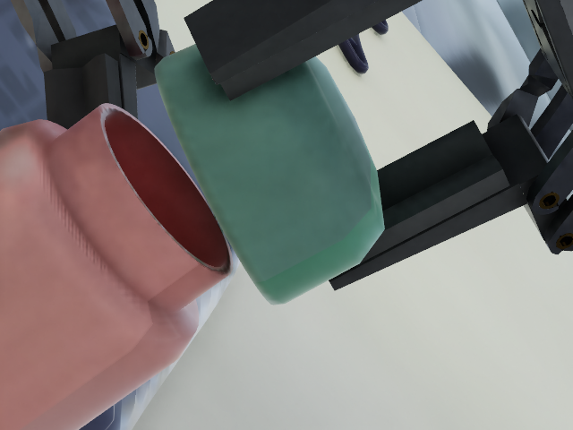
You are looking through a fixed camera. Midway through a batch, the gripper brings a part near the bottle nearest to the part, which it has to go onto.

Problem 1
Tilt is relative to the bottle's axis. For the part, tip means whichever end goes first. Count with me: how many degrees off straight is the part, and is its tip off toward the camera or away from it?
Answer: 8 degrees, toward the camera.

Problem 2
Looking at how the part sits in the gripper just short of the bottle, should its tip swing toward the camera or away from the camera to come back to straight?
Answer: Its tip should swing 8° away from the camera.

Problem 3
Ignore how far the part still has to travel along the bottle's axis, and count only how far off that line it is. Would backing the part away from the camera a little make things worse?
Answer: Yes

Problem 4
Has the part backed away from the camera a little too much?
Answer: Yes

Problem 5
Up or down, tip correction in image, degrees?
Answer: Down 10°

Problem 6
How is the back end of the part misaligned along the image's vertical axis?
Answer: Tilted down

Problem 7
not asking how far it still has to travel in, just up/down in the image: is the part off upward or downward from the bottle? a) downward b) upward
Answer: a
